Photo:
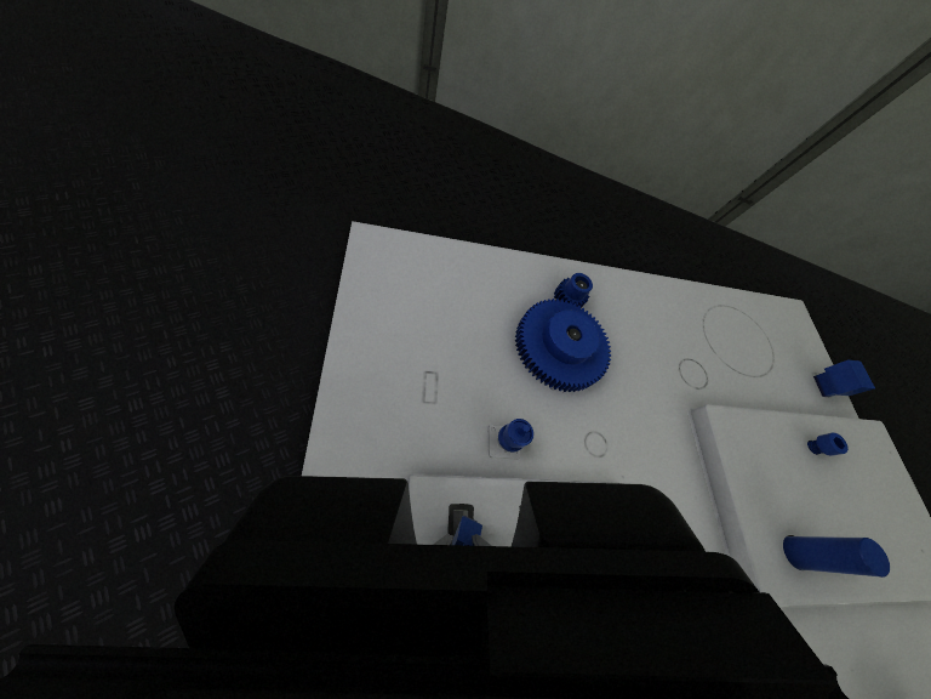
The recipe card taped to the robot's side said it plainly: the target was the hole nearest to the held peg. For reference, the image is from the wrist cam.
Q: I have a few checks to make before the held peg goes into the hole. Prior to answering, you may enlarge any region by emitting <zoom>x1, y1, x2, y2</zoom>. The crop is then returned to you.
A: <zoom>400, 490, 530, 620</zoom>
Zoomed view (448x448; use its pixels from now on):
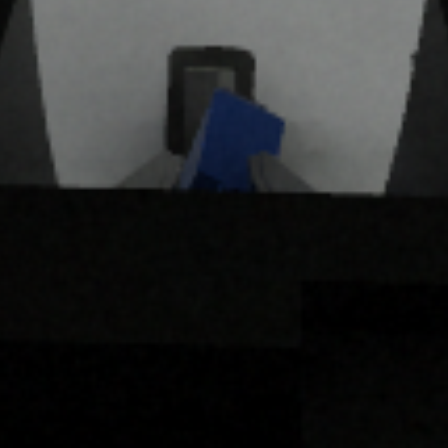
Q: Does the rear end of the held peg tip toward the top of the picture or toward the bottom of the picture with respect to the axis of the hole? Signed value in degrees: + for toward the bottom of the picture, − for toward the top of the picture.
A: 13.7
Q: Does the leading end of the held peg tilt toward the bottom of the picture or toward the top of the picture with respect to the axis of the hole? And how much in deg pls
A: up, 13.7 degrees
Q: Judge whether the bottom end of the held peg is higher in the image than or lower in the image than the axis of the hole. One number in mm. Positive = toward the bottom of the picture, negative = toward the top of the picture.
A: 2.2
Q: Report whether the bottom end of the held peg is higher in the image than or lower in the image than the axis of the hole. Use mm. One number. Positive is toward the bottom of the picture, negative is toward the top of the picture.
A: 2.2
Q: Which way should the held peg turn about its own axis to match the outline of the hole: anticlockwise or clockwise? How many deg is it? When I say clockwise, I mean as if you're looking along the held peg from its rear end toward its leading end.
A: anticlockwise, 21.5 degrees
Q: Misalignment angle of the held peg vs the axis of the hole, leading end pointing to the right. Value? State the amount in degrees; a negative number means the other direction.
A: 12.6
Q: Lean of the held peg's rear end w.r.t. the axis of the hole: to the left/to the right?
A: left
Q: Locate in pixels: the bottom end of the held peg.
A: [216, 165]
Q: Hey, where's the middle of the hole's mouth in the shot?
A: [210, 146]
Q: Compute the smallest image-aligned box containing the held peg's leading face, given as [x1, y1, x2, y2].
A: [165, 85, 266, 246]
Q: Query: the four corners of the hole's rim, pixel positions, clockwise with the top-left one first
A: [185, 66], [238, 67], [237, 228], [181, 229]
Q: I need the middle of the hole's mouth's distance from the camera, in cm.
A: 19.0 cm
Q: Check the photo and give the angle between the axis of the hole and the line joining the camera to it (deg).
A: 12.8 degrees
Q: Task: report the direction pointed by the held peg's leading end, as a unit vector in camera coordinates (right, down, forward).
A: [-0.01, 0.22, 0.98]
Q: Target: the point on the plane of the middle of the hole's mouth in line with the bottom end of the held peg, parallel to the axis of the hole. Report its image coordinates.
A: [210, 164]
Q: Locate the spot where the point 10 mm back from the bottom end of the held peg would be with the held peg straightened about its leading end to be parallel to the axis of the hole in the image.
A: [234, 166]
